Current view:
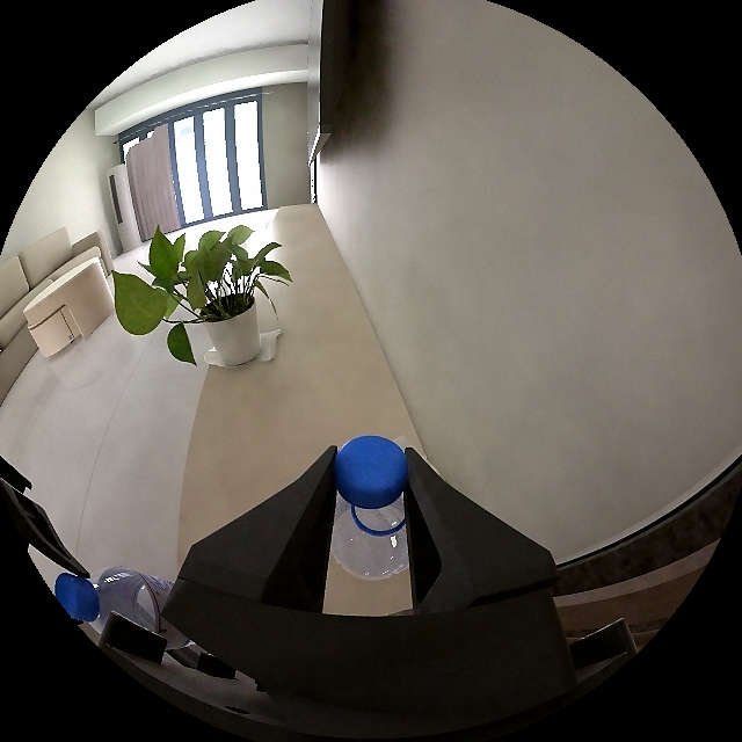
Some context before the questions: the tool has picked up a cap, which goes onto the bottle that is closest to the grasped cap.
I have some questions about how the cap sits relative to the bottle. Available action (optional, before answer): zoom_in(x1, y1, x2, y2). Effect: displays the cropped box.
zoom_in(310, 430, 450, 570)
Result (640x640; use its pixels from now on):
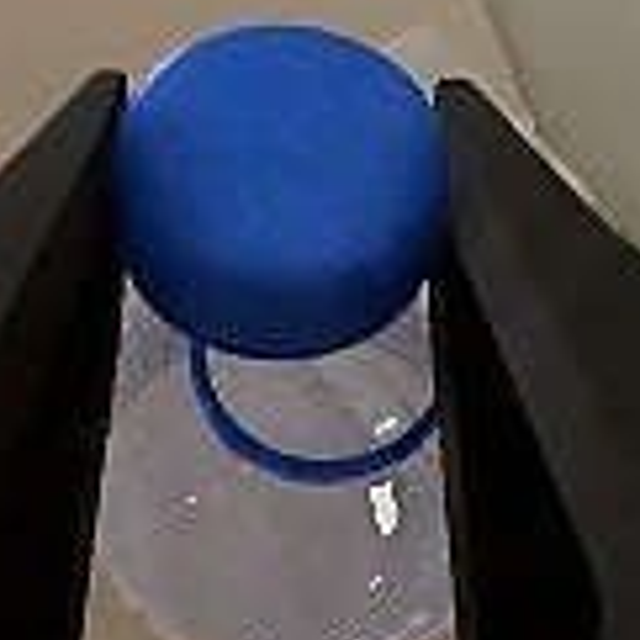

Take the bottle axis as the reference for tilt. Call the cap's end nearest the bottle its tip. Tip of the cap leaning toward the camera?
Yes

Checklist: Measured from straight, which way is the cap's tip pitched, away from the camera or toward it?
The tip is pitched 8.8° toward the camera.

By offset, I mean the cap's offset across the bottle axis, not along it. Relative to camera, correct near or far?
Near

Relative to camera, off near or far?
Far
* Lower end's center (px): [277, 222]
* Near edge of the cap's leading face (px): [255, 362]
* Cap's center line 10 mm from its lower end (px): [280, 160]
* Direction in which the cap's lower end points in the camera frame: [-0.03, 0.83, 0.56]
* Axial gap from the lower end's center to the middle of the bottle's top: 15.1 mm
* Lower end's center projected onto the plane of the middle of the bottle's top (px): [273, 280]
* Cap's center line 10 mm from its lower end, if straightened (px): [281, 176]
